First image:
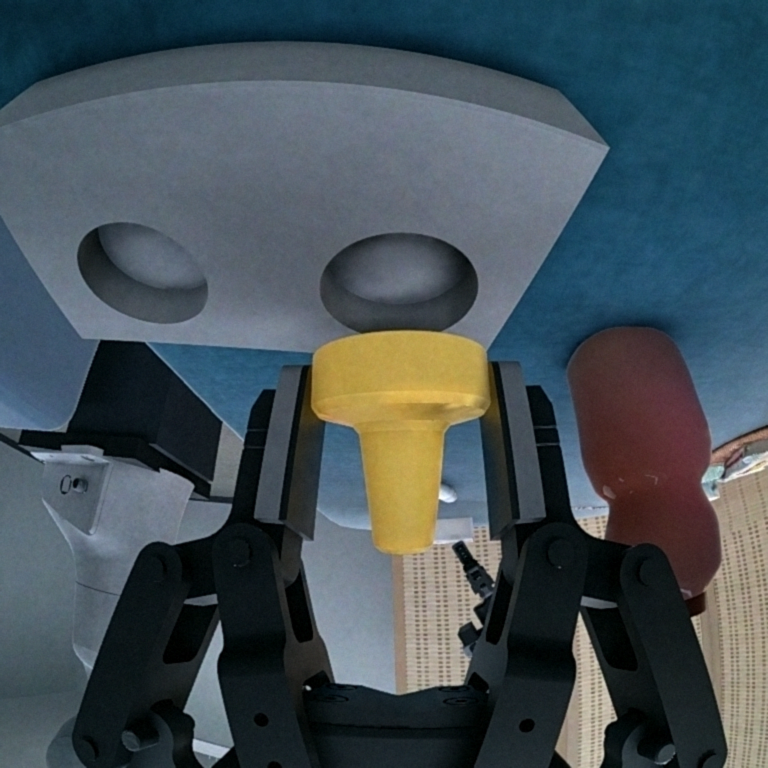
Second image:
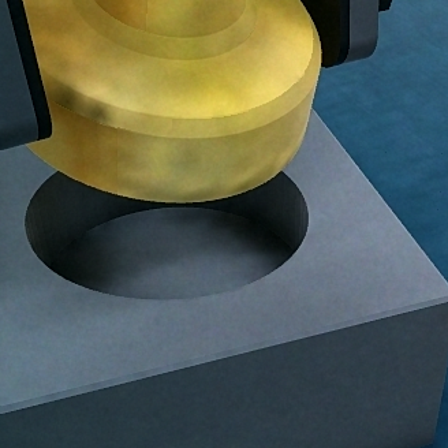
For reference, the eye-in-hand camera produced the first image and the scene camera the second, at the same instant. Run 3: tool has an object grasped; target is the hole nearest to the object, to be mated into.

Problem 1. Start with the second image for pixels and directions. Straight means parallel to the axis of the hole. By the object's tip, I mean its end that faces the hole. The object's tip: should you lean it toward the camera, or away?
toward
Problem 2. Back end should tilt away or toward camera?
away
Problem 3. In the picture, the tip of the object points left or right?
left
